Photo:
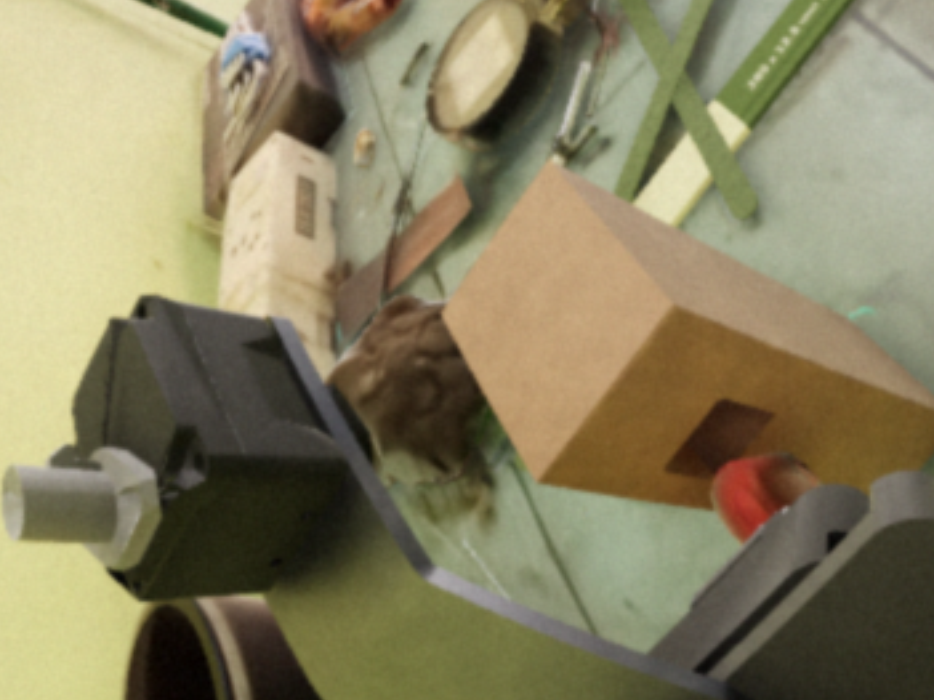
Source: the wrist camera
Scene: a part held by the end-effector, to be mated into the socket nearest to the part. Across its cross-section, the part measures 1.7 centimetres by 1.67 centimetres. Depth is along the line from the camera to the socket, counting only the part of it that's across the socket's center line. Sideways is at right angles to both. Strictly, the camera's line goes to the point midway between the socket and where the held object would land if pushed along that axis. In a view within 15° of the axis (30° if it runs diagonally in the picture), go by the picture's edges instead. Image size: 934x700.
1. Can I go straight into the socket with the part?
Not yet. Swing the part's back end 9° to the near side, pivoting on its leading end. Twist it 12° clockwise, as seen from its back end. Shift the part 6.5 mm to the near side. Then guide it straight in.
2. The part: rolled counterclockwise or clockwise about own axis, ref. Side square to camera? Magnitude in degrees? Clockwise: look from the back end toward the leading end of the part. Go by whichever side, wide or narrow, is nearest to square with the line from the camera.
34° counterclockwise
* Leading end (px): (738,466)
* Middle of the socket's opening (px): (719,442)
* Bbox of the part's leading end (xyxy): [704, 447, 771, 486]
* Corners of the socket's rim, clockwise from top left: (720,397), (775,413), (719,481), (660,471)
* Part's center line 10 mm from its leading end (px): (766,497)
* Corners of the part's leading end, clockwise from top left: (726,456), (771,447), (749,476), (704,486)
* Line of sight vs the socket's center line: 59°
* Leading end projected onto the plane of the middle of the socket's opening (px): (728,454)
